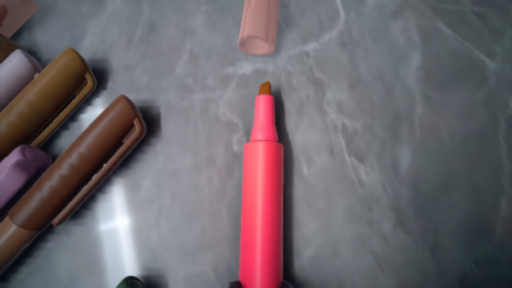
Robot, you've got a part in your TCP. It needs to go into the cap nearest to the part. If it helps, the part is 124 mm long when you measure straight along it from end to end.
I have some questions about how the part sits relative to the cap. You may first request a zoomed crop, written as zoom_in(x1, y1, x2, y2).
zoom_in(210, 10, 340, 140)
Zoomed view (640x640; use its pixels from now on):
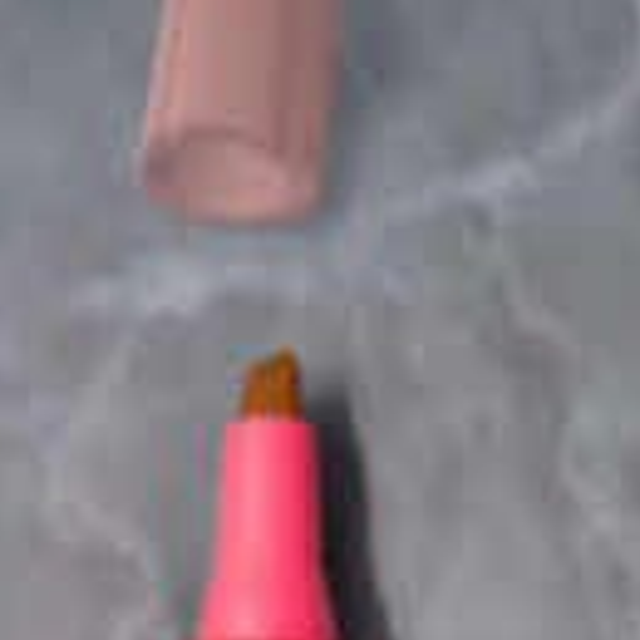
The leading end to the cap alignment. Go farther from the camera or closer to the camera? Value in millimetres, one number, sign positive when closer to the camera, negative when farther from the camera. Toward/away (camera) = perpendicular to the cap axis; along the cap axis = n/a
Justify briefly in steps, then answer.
Leading end at (277, 349), cap at (222, 178)
Gap along the axis ≈ 14.9 mm
Pushed straight in, it lands at (297, 186)
Its miss has a component of 2.5 px closer to the camera
Scale that way ≈ 6.61 px/mm
Offset = 2.5 / 6.61 = 0.4 mm
So: -0.4
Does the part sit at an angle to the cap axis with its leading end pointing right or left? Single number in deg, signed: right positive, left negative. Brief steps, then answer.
Leading end at (277, 349)
20 mm back along its center line: (272, 584)
If it were straight, that would be at (248, 581)
The difference has a component of 24.2 px right
At about 12.58 px/mm, that's 24.2 / 12.58 = 1.9 mm
Its tail end leans asin(1.9 / 20) = 5° that way, so its leading end points left
So: -5
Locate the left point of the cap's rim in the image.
(159, 170)
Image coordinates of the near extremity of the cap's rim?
(225, 141)
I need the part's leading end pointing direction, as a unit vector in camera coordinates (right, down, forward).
[0.03, -0.98, 0.19]
